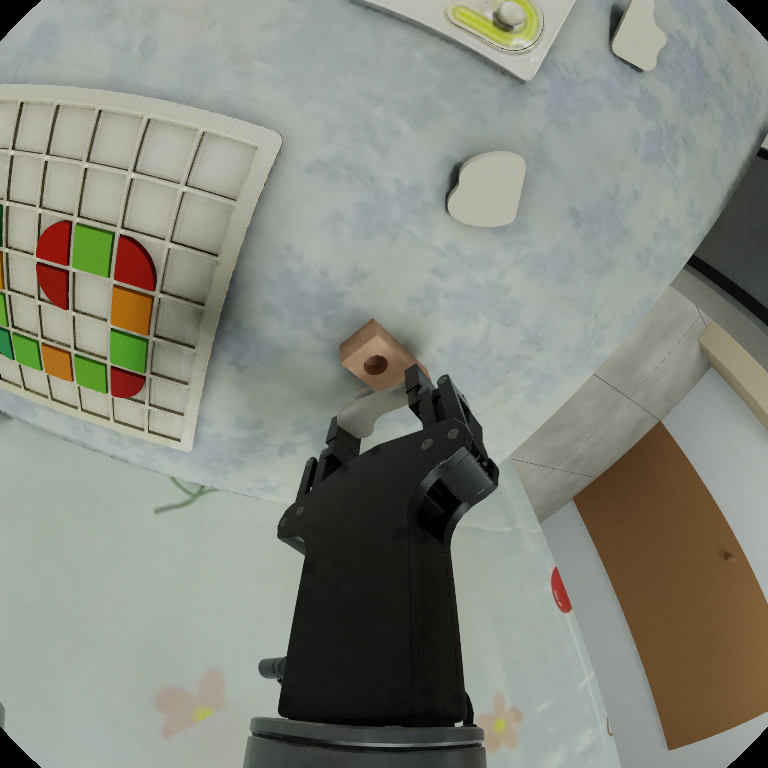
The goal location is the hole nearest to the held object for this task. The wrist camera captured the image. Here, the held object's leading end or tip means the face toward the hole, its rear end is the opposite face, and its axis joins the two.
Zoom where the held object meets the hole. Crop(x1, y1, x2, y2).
crop(310, 350, 410, 450)
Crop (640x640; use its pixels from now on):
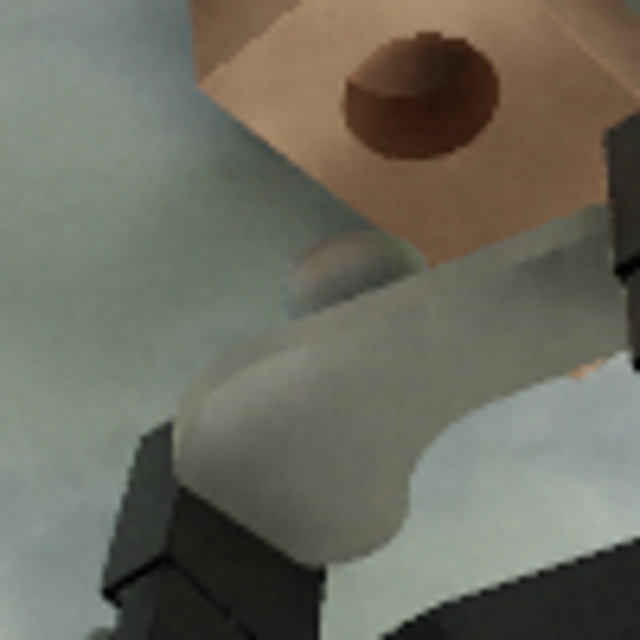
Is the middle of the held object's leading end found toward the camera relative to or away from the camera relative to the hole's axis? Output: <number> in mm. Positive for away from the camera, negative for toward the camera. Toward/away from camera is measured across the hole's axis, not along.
2.9
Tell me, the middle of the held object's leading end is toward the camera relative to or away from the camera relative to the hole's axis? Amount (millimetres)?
away, 2.9 mm
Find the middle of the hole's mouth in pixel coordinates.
(421, 98)
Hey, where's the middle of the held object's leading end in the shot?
(352, 265)
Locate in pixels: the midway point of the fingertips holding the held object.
(457, 370)
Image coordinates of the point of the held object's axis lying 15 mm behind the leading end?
(376, 395)
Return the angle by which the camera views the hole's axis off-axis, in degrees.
39°
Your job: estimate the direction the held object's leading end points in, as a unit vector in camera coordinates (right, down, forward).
[-0.16, -0.66, 0.73]
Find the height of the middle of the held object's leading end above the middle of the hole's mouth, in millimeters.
16.3 mm
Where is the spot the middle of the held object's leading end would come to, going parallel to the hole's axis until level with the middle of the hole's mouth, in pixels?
(331, 141)
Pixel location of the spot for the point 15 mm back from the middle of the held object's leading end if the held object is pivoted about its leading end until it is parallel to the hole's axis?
(373, 394)
